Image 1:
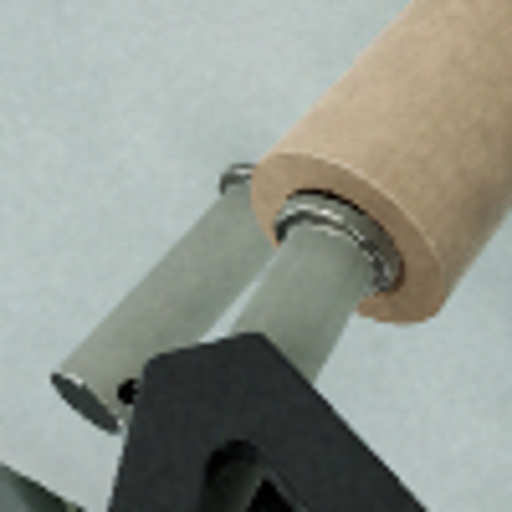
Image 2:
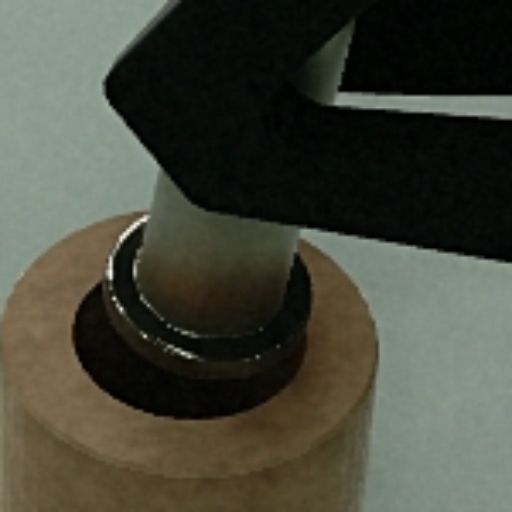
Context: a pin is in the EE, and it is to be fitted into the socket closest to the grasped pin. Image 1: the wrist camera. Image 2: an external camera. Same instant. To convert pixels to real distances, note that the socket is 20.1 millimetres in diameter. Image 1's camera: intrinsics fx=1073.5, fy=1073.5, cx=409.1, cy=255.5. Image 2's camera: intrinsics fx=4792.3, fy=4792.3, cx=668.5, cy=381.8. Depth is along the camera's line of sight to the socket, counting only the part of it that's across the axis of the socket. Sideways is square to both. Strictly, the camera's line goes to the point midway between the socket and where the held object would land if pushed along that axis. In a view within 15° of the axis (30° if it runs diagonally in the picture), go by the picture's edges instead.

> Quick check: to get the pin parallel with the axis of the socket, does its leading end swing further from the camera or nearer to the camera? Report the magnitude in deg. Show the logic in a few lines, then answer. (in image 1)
If it were straight, the pin would be seen about 60° from end-on
It's seen about 60° from end-on
Its tail end leans 60 - 60 = 0°
Final answer: 0°
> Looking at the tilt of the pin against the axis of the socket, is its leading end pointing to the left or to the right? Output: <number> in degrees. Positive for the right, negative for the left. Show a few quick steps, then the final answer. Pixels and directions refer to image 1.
Leading end at (340, 238)
10 mm back along its center line: (307, 296)
If it were straight, that would be at (298, 289)
The difference has a component of 11.1 px to the right
At about 7.63 px/mm, that's 11.1 / 7.63 = 1.5 mm
Its tail end leans asin(1.5 / 10) = 9° that way, so its leading end points to the left
Final answer: -9
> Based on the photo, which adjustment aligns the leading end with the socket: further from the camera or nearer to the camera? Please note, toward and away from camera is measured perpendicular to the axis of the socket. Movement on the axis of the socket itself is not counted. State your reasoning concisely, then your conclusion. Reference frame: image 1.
Image 1: leading end at (340, 238), socket at (344, 243)
Image 2: leading end at (205, 302), socket at (189, 335)
Let g be the gap along the axis, d the offset away from image 1's camera, and s the offset to the right in image 1
s ≈ -0.8 mm
In image 1 it looks -0.2 mm out along the axis: 0.86 g + 0.5 d = -0.2
In image 2 it looks 3.0 mm out along the axis: 0.71 g - 0.56 d - 0.43 s = 3.0
Solving: g = 1.5 mm, d = -2.9 mm
Final answer: further
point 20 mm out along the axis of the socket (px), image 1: (258, 346)
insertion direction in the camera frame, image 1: [0.52, -0.67, 0.53]
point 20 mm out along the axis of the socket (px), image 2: (199, 165)
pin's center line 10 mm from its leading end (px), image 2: (223, 227)
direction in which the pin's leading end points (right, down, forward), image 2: [-0.23, 0.62, 0.75]
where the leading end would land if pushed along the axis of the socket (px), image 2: (204, 314)
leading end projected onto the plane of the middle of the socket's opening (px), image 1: (346, 232)
